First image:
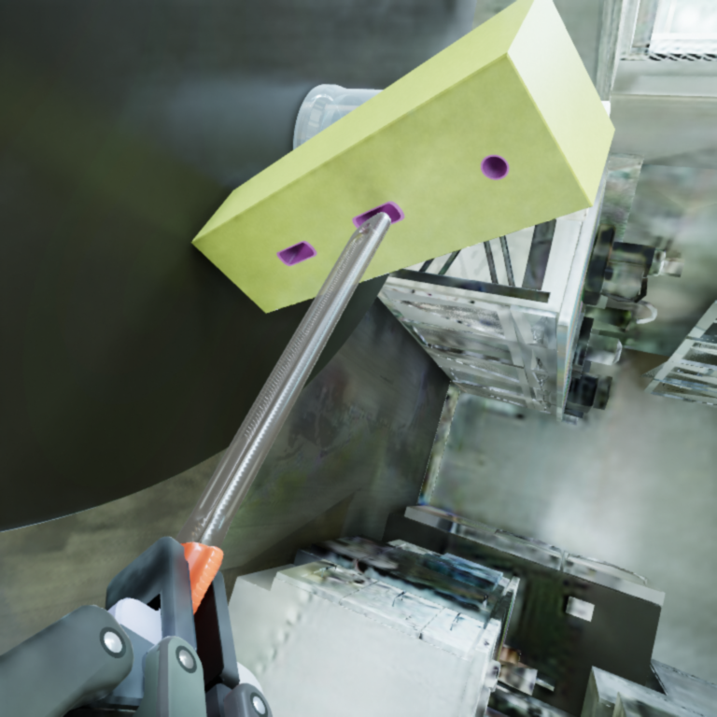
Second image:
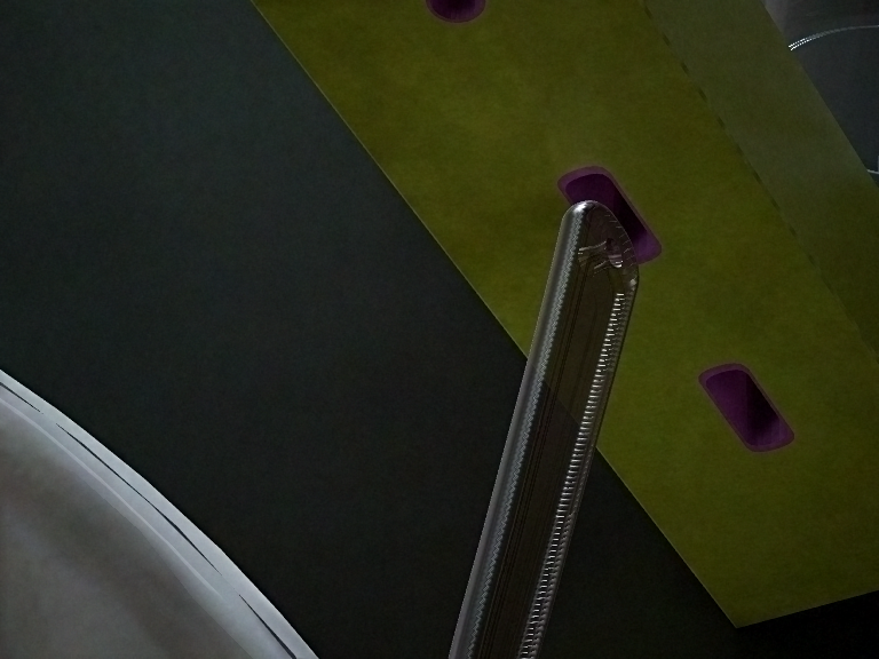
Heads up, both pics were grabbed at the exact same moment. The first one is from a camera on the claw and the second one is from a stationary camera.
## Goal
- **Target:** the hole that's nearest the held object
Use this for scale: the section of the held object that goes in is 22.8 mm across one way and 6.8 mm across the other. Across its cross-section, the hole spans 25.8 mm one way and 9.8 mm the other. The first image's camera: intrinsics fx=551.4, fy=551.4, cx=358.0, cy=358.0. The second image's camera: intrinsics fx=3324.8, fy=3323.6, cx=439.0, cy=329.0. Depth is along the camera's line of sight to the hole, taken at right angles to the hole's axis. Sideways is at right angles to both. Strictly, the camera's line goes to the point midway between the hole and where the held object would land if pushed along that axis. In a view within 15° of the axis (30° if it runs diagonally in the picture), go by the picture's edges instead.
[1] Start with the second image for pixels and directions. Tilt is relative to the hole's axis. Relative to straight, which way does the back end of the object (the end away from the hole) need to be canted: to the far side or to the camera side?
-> Far side

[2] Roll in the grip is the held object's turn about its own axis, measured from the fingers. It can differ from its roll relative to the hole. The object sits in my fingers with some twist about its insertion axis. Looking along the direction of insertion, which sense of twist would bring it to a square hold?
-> Clockwise

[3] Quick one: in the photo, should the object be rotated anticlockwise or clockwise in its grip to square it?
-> It should be rotated clockwise in its grip.

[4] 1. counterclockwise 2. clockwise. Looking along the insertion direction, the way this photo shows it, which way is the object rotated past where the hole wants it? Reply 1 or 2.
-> 1

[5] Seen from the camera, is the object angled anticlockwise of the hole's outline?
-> Yes

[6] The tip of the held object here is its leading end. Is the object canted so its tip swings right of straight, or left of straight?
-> Right

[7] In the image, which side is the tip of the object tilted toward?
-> Right
